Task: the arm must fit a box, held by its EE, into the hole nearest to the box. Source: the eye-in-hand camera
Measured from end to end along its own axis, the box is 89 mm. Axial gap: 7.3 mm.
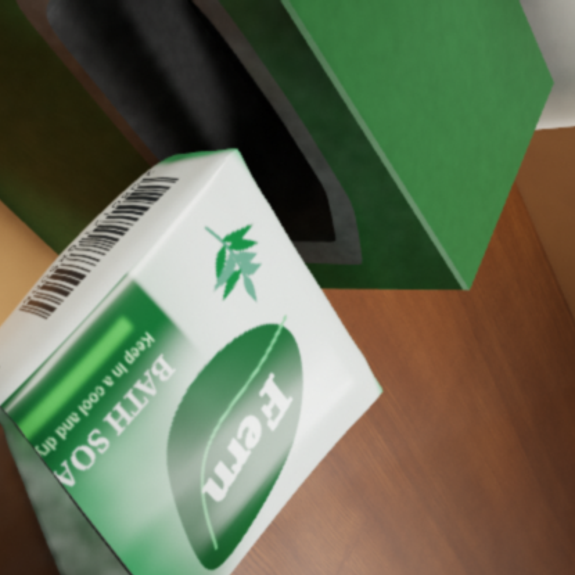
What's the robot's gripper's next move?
Swing the box's tail end 12° to the right and 6° toward the viewer, pivoting on its leading end. Move the box 22.6 mm to the left and 14.4 mm toward the viewer. Then push it straight in.
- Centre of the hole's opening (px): (201, 125)
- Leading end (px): (282, 271)
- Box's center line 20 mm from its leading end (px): (205, 358)
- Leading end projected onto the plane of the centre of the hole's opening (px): (299, 237)
